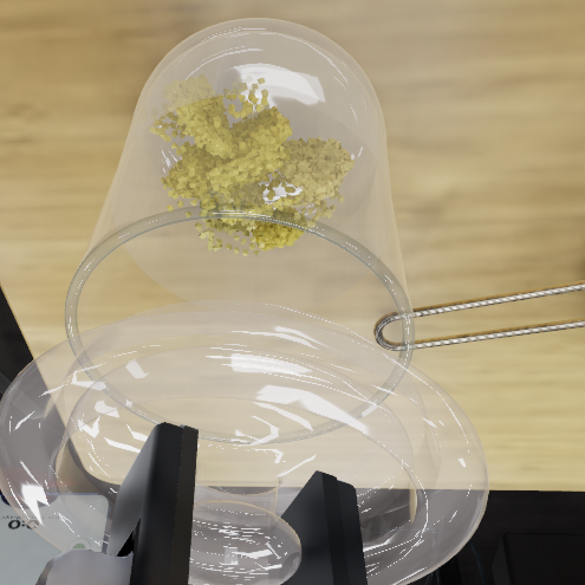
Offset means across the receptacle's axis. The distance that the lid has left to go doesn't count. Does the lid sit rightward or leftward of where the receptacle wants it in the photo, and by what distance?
Rightward, 2.7 mm
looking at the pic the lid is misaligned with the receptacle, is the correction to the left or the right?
to the left
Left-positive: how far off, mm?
-2.7 mm
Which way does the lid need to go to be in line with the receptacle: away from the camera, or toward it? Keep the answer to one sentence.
It needs to go away from the camera.
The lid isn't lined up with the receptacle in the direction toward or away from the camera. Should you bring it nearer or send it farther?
Farther
